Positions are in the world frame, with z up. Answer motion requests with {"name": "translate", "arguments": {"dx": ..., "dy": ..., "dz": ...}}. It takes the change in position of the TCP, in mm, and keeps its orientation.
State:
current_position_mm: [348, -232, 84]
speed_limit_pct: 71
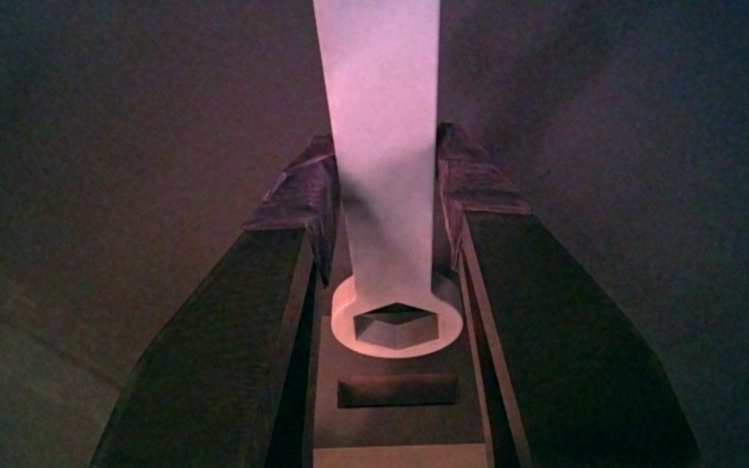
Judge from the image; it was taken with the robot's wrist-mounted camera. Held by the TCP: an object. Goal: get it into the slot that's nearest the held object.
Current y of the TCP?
-232 mm
